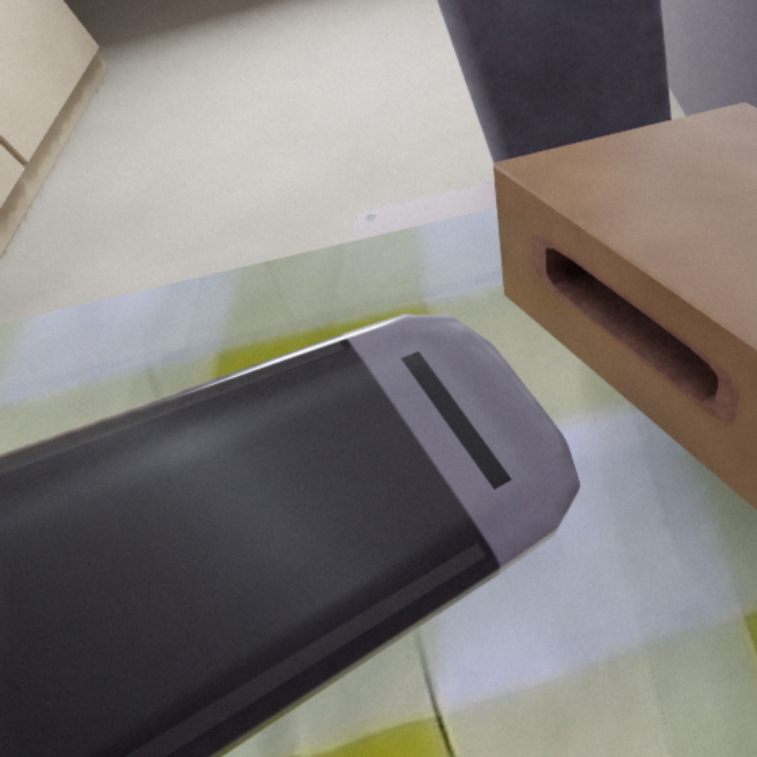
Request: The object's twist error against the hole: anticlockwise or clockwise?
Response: The twist error is clockwise.
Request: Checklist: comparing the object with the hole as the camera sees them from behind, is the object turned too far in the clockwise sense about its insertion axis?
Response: Yes
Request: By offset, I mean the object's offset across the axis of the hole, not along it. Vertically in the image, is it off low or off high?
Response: Low
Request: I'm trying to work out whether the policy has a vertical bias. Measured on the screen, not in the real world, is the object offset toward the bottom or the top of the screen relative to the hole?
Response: Bottom
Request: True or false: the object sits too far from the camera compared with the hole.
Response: True
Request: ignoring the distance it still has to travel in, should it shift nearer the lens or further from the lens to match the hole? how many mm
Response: nearer the lens, 3.9 mm
